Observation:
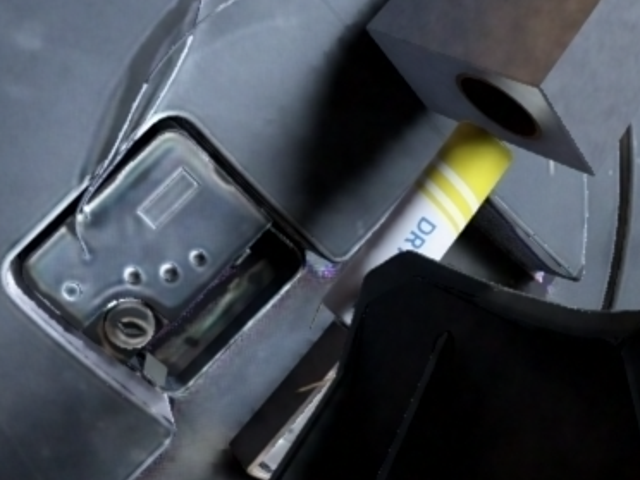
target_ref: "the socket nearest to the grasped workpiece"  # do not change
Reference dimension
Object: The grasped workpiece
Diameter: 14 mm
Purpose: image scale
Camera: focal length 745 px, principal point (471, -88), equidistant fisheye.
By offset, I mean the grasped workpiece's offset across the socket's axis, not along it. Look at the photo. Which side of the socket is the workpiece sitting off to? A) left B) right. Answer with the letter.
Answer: B

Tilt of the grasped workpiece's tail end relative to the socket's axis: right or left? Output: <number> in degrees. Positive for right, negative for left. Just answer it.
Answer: 1

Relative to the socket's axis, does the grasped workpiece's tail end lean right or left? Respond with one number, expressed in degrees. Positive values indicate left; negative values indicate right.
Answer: -1

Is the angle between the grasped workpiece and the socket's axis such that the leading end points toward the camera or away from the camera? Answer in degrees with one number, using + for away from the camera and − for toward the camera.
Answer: -3

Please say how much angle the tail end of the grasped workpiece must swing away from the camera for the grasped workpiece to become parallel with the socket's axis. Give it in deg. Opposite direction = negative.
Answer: -3
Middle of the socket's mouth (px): (498, 107)
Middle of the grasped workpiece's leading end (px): (488, 137)
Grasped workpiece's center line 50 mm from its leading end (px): (345, 324)
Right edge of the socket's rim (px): (535, 134)
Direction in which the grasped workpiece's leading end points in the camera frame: [0.58, -0.69, 0.43]
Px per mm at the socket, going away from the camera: 1.4
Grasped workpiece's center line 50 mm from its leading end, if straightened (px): (342, 323)
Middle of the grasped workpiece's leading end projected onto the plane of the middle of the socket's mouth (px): (503, 117)
